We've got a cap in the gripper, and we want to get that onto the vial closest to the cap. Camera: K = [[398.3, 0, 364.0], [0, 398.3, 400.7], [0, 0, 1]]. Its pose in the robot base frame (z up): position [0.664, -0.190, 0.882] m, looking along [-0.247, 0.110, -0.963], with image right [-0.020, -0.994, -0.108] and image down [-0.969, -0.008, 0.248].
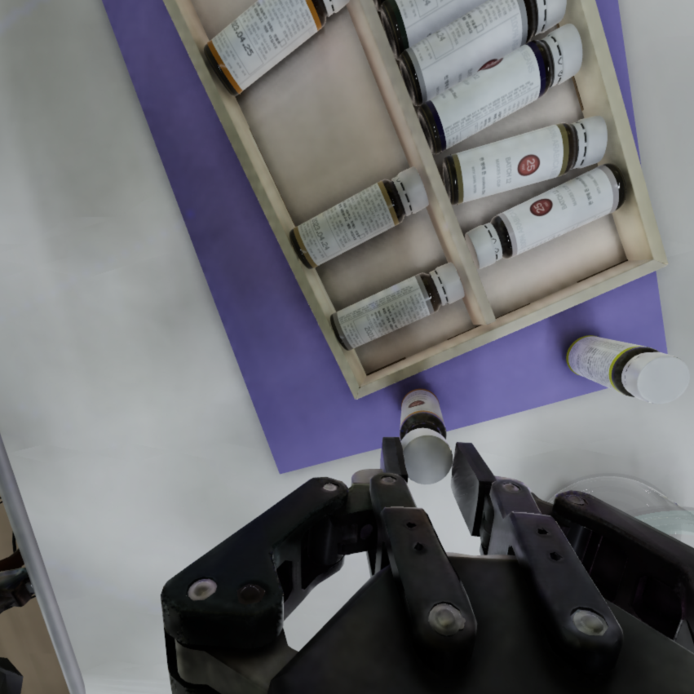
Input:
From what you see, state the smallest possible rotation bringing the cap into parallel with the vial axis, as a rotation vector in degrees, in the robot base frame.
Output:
[-6, -5, 0]

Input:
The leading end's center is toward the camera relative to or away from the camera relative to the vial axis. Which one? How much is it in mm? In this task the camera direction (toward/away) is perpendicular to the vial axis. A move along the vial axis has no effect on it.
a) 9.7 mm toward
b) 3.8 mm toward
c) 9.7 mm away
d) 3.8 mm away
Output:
b

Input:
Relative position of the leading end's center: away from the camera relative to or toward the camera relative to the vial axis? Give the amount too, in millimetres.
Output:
Toward, 3.8 mm

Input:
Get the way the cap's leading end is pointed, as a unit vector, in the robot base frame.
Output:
[-0.08, 0.11, -0.99]

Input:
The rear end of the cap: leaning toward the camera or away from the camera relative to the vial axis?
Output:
Toward

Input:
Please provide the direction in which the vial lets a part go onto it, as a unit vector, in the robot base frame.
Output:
[0.00, 0.00, -1.00]

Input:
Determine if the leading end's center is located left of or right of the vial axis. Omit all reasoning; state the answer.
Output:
Left

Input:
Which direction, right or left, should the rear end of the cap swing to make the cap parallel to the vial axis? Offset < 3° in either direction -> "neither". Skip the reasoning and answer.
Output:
Left

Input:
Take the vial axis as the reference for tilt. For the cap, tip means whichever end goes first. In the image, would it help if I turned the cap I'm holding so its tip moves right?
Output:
Yes
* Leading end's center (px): (422, 450)
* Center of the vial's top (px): (423, 441)
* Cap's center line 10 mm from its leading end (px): (425, 457)
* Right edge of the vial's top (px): (442, 440)
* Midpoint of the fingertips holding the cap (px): (422, 460)
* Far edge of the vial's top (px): (425, 458)
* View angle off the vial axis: 20°
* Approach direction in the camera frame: [0.11, -0.25, 0.96]
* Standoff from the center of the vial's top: 21.8 mm
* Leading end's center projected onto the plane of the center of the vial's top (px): (420, 434)
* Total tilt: 8°
